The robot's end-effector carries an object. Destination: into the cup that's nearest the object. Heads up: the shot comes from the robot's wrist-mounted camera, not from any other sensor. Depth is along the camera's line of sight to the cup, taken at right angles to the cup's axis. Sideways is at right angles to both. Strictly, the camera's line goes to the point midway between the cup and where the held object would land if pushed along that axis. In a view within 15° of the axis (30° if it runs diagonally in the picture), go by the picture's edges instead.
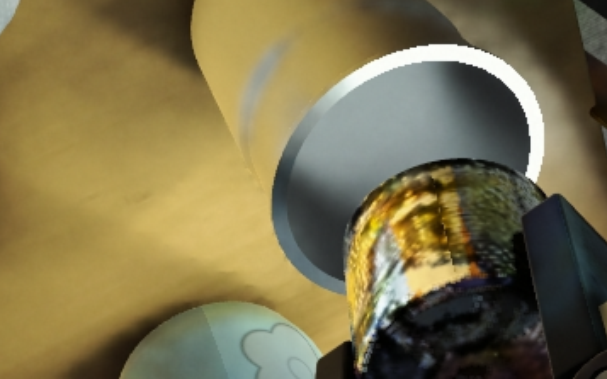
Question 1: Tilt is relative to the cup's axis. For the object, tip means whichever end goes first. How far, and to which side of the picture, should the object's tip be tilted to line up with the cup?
15.2° to the left
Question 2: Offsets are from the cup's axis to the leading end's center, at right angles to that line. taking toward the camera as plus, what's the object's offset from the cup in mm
+2.9 mm
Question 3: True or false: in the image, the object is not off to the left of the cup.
False
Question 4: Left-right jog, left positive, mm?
-1.6 mm
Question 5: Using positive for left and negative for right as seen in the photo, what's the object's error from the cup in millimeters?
+1.6 mm
